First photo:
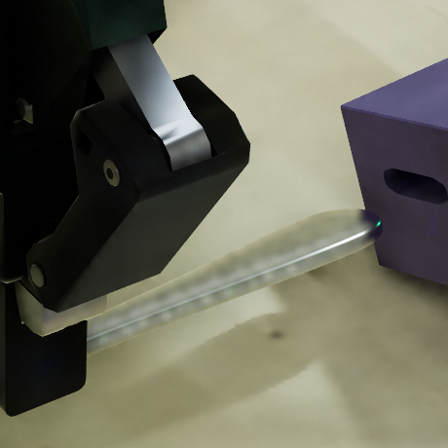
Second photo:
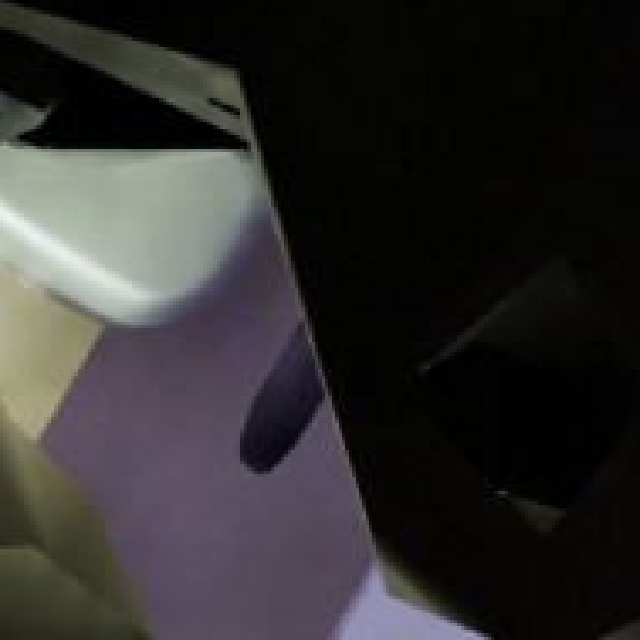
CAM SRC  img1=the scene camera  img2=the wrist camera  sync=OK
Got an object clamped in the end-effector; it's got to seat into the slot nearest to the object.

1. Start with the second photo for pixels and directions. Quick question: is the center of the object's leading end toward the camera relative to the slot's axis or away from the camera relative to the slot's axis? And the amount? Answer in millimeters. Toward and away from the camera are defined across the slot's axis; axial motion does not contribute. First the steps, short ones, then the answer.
The second photo: leading end at (247, 240), slot at (317, 349)
The first photo: leading end at (371, 216), slot at (415, 186)
Let g be the gap along the axis, d the offset away from the second photo's camera, and s the offset downward in the second photo
s ≈ -6.1 mm
In the second photo it looks 9.6 mm out along the axis: 0.64 g + 0.77 d + 0.02 s = 9.6
In the first photo it looks 2.1 mm across the axis (down is positive): 0.96 d + 0.27 s = 2.1
Solving: g = 10.5 mm, d = 3.9 mm
=> Away, 3.9 mm
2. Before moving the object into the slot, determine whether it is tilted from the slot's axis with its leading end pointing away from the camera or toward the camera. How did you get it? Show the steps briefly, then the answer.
Leading end at (247, 240)
20 mm back along its center line: (110, 171)
If it were straight, that would be at (106, 166)
The difference has a component of 5.8 px toward the camera
At about 7.93 px/mm, that's 5.8 / 7.93 = 0.7 mm
Its back end leans asin(0.7 / 20) = 2° that way, so its leading end points away from the camera
=> Away
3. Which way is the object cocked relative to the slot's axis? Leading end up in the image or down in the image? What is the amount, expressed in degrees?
Up, 1°
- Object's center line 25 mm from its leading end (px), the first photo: (286, 252)
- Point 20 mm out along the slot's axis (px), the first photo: (348, 217)
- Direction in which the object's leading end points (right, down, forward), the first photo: [0.81, -0.34, 0.48]
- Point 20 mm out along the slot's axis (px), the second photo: (181, 282)
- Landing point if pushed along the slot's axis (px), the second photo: (315, 275)
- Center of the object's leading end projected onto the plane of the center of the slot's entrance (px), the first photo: (405, 200)
